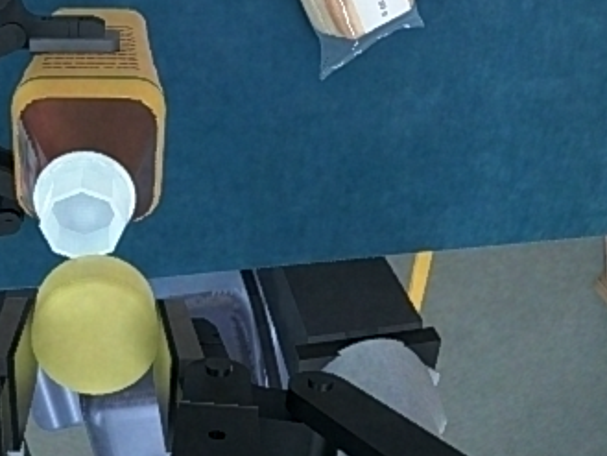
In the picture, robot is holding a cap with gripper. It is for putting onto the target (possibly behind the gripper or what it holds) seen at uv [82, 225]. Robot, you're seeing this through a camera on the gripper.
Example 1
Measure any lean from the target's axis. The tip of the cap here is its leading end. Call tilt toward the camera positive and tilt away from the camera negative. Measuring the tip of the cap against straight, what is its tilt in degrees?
-14.3°
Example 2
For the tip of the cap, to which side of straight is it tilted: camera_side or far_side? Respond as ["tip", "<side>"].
["tip", "far_side"]
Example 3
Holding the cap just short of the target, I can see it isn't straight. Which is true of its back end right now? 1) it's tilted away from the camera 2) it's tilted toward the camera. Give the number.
2
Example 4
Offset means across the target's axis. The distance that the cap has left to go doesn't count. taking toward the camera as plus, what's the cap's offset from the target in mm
-4.5 mm
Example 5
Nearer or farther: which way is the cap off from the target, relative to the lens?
Farther
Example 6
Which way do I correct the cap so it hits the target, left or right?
left
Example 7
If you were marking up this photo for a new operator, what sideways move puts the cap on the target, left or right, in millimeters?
Left, 5.0 mm
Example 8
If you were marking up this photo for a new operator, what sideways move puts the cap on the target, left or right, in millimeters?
Left, 5.0 mm
